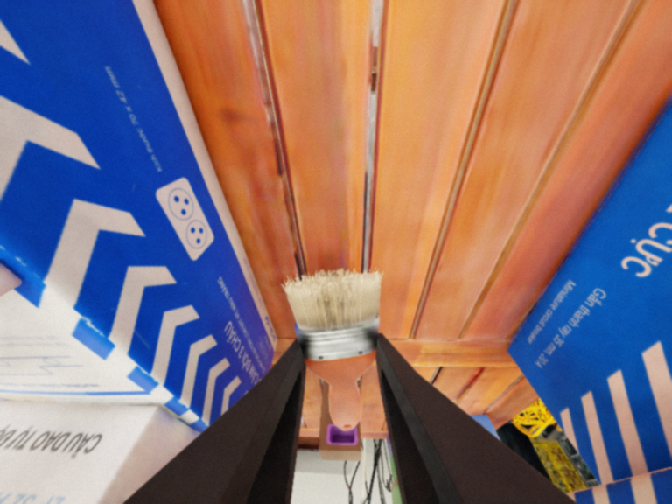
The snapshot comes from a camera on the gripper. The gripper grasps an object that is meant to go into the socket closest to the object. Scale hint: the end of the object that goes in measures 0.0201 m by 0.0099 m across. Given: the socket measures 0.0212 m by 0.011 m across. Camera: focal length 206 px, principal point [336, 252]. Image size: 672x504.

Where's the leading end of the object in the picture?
[347, 425]
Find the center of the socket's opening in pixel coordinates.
[342, 434]
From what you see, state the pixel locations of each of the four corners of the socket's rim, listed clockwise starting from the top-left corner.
[330, 426], [353, 426], [354, 443], [329, 442]
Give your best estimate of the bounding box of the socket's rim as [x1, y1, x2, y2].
[329, 426, 354, 443]
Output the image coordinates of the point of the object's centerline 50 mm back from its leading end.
[344, 401]
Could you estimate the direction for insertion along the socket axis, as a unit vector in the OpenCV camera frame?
[0.06, 0.81, 0.58]
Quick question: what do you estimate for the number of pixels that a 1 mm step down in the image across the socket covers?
1.5
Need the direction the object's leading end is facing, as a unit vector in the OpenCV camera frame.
[0.06, 0.81, 0.58]
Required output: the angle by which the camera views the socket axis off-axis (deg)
12.9°
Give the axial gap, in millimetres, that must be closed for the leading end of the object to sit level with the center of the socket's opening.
Hard to tell from nearly end-on: about 9 to 34 mm. A look from the side would settle it.
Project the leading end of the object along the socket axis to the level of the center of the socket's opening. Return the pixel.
[347, 434]
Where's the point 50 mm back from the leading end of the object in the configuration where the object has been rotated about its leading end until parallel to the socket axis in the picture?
[344, 401]
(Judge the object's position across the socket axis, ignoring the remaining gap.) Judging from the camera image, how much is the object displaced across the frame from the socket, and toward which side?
5.2 mm toward the right
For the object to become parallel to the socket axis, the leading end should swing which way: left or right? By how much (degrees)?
0.0°
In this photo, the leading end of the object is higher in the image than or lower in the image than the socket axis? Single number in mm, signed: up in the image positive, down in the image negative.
+0.2
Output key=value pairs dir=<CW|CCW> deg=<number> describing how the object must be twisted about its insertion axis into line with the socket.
dir=CW deg=7.3
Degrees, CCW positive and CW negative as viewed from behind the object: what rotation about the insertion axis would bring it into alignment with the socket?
-7.3°
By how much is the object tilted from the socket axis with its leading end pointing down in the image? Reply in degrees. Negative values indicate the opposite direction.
+0.3
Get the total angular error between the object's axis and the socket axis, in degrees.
0.3°
